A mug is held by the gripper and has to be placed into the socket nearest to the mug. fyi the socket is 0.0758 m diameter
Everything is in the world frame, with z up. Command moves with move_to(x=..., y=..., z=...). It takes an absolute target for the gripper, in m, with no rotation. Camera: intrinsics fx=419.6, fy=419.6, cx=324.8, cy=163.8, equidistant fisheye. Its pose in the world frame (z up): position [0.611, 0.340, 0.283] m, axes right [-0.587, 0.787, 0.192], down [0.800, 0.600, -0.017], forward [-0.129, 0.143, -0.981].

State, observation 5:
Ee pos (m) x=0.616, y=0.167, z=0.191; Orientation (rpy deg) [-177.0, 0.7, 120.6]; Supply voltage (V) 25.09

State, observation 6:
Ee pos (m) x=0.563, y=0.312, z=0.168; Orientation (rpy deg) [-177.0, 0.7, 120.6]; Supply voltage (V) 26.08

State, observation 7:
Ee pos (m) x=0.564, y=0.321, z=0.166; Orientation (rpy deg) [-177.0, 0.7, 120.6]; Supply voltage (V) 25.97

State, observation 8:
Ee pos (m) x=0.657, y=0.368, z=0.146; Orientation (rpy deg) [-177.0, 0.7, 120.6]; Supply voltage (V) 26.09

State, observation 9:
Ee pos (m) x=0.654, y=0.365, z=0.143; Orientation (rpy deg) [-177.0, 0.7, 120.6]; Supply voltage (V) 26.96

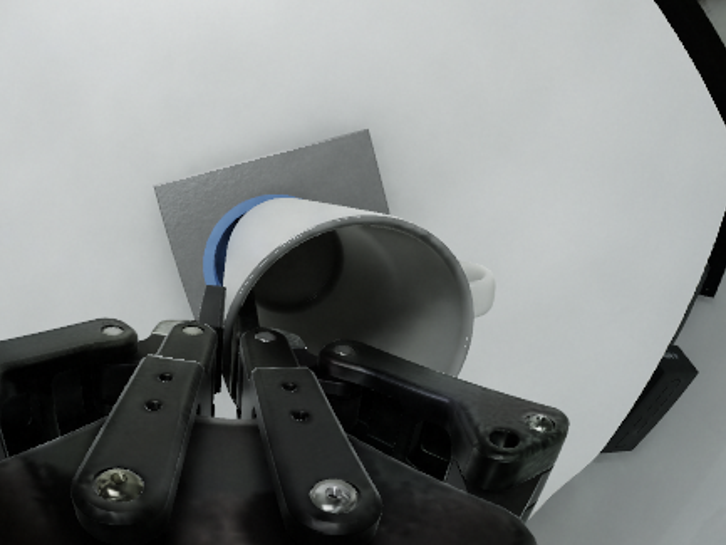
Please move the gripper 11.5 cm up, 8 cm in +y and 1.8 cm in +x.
move_to(x=0.672, y=0.445, z=0.258)
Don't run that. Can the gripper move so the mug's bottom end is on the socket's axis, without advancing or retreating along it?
move_to(x=0.663, y=0.365, z=0.143)
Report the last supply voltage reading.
26.96 V
